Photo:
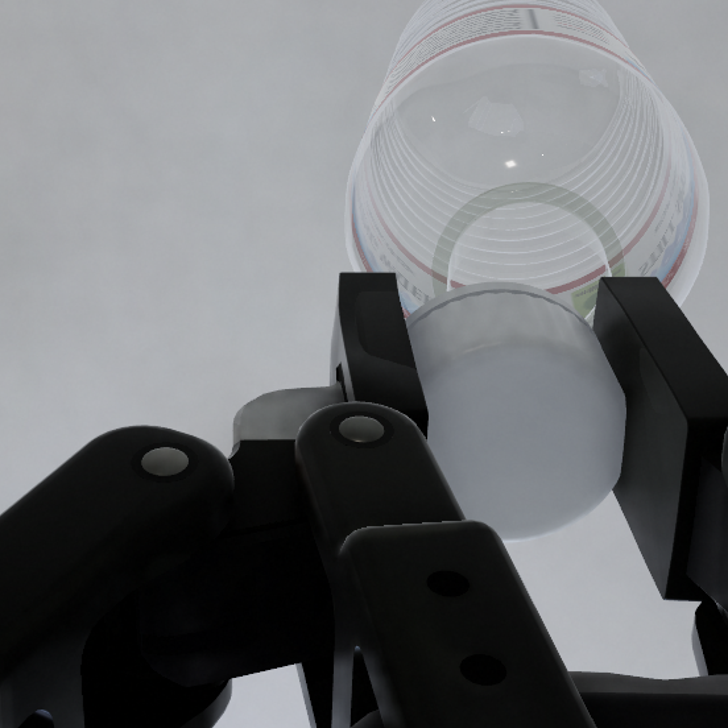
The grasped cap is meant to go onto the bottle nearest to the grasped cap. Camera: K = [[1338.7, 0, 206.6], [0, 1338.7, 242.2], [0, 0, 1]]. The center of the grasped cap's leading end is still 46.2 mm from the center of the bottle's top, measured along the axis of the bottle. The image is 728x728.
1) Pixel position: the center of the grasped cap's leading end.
(489, 384)

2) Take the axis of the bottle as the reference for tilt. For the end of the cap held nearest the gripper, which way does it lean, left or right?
right

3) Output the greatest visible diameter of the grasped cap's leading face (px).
231 px

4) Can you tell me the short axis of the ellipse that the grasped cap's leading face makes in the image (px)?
197 px

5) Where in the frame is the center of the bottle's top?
(527, 276)

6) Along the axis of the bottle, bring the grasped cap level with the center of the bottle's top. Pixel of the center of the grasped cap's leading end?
(486, 269)

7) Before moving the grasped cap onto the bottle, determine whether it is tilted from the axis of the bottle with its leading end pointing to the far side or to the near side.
near side

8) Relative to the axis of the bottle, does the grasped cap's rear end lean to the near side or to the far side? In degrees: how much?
far side, 6°

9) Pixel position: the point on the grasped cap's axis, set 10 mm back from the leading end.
(504, 424)

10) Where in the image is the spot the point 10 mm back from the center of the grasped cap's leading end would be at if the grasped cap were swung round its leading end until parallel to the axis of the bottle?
(490, 417)

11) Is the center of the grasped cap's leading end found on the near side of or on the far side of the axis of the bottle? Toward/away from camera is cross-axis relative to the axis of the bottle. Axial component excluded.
near side

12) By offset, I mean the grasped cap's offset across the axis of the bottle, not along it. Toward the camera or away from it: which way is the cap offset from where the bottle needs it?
Toward

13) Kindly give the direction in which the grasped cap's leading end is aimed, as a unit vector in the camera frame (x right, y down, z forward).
[0.03, -0.37, 0.93]

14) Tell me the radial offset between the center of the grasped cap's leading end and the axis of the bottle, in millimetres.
6.3 mm
